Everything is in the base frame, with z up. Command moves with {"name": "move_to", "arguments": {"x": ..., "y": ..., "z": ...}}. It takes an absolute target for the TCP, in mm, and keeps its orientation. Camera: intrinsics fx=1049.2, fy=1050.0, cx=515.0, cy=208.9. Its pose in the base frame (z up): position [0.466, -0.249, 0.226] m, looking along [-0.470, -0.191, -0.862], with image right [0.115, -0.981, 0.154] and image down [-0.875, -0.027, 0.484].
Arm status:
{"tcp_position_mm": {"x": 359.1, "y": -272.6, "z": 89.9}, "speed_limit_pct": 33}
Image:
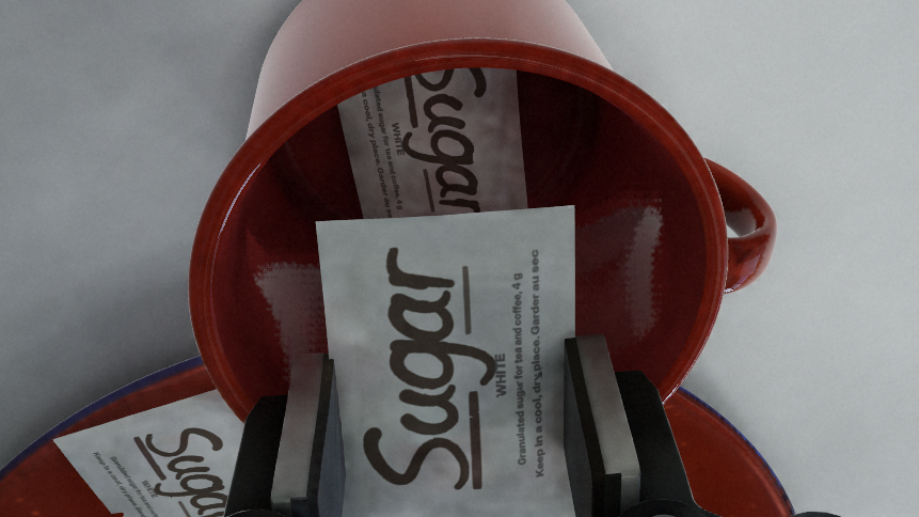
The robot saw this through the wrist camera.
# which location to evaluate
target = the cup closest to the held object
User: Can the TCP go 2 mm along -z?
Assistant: {"name": "move_to", "arguments": {"x": 359.1, "y": -272.6, "z": 87.9}}

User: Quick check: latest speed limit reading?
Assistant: 33%
